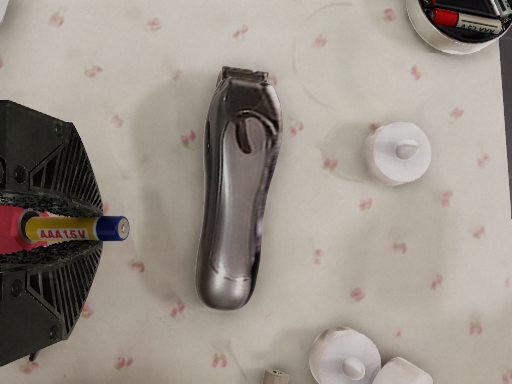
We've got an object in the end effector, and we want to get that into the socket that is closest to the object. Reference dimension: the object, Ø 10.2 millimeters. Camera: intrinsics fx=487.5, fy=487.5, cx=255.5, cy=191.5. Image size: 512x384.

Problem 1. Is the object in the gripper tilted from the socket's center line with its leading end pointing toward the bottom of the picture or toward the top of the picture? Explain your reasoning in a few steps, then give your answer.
Leading end at (32, 228)
30 mm back along its center line: (94, 228)
If it were straight, that would be at (94, 224)
The difference has a component of 4.4 px toward the bottom of the picture
At about 2.47 px/mm, that's 4.4 / 2.47 = 1.8 mm
Its rear end leans asin(1.8 / 30) = 3° that way, so its leading end points toward the top of the picture
So: up
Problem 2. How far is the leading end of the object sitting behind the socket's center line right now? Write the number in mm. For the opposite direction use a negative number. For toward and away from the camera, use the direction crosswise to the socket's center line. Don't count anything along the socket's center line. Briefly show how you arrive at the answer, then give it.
Leading end at (32, 228), socket at (31, 225)
Gap along the axis ≈ 3.9 mm
Pushed straight in, it lands at (25, 229)
Its miss has a component of 6.7 px toward the viewer
Scale that way ≈ 1.71 px/mm
Offset = 6.7 / 1.71 = 3.9 mm
So: -3.9
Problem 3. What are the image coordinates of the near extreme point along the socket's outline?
(20, 226)
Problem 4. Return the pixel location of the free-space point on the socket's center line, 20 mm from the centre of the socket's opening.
(71, 222)
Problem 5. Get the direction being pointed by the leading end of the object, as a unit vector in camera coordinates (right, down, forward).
[-0.96, 0.03, 0.29]
